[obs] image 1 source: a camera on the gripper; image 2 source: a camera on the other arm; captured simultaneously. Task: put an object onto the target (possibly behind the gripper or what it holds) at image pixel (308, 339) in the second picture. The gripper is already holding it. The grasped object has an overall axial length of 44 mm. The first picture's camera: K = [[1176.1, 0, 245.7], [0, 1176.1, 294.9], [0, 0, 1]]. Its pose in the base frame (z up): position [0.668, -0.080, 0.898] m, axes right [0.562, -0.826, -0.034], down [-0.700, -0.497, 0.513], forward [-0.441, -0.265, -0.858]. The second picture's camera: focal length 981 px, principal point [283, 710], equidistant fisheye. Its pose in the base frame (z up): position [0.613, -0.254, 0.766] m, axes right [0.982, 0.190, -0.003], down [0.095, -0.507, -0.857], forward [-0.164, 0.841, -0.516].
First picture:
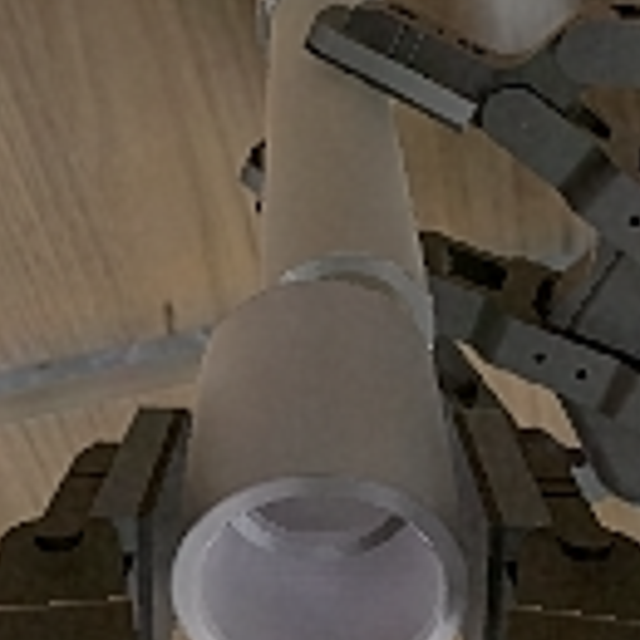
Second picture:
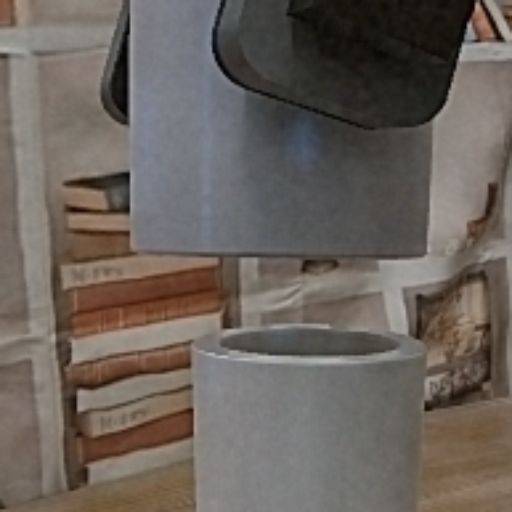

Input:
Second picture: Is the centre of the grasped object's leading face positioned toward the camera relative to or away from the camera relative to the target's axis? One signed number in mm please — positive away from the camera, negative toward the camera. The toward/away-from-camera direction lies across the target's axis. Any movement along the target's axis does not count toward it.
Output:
+3.3

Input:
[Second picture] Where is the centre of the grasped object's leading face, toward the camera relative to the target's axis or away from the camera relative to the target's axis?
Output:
away

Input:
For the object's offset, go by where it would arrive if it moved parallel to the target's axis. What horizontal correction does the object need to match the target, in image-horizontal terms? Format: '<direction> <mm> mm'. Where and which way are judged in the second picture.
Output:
right 3.4 mm

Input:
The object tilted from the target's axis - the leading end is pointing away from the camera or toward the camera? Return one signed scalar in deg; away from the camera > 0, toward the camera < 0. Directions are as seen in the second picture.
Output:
-1
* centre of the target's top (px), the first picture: [345, 332]
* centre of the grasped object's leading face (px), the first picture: [317, 380]
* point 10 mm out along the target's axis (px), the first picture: [348, 370]
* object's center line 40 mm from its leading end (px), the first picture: [319, 571]
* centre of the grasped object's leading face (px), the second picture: [278, 250]
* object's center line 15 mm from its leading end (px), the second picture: [281, 124]
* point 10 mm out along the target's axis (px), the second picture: [309, 254]
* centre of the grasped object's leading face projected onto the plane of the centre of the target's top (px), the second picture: [279, 335]
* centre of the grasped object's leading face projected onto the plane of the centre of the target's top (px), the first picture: [315, 341]

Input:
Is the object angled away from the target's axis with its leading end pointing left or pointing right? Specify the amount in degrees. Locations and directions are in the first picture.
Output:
right, 1°
